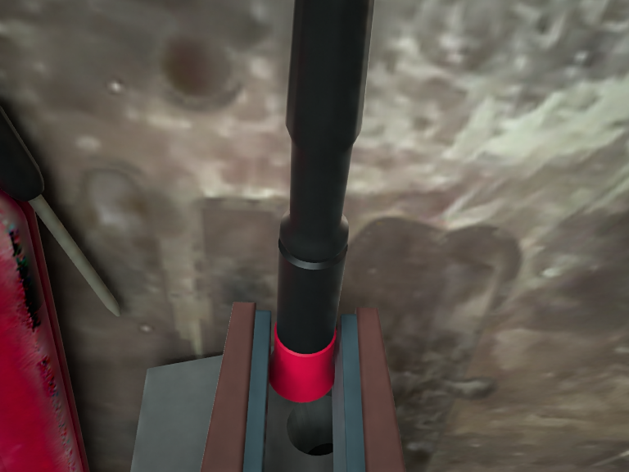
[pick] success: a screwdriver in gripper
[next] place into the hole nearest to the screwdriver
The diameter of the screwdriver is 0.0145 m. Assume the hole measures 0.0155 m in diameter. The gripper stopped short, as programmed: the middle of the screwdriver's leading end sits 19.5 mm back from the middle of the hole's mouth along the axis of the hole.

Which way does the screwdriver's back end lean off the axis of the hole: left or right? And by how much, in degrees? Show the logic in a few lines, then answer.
Leading end at [301, 373]
50 mm back along its center line: [317, 189]
If it were straight, that would be at [257, 168]
The difference has a component of 53.6 px right
At about 6.81 px/mm, that's 53.6 / 6.81 = 7.9 mm
Its back end leans asin(7.9 / 50) = 9° that way, so its leading end points left
So: Right, 9°
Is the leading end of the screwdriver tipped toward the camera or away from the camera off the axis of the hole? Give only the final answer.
Away
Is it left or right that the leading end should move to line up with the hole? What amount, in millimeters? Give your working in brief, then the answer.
Leading end at [301, 373], hole at [319, 423]
Gap along the axis ≈ 19.5 mm
Pushed straight in, it lands at [312, 424]
Its miss has a component of 6.8 px left
Scale that way ≈ 4.29 px/mm
Offset = 6.8 / 4.29 = 1.6 mm
So: Right, 1.6 mm
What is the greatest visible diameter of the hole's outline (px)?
67 px
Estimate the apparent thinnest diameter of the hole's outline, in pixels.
60 px
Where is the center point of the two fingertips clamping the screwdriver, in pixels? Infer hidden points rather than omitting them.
[303, 343]
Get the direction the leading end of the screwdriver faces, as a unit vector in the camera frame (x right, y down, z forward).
[-0.06, 0.71, 0.70]
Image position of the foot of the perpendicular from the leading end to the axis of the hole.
[309, 372]
